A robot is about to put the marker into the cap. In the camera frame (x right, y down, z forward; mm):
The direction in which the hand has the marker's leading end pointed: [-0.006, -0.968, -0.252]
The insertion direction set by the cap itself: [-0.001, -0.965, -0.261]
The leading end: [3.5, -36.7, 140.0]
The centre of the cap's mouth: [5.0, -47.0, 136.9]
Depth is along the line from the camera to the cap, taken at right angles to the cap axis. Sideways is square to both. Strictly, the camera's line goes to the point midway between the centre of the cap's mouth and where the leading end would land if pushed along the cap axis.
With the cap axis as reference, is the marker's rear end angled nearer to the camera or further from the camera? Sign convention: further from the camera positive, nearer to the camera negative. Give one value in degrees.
-1
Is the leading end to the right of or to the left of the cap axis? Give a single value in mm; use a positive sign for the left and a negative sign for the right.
+1.6
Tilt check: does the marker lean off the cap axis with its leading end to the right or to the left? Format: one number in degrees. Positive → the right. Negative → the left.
0
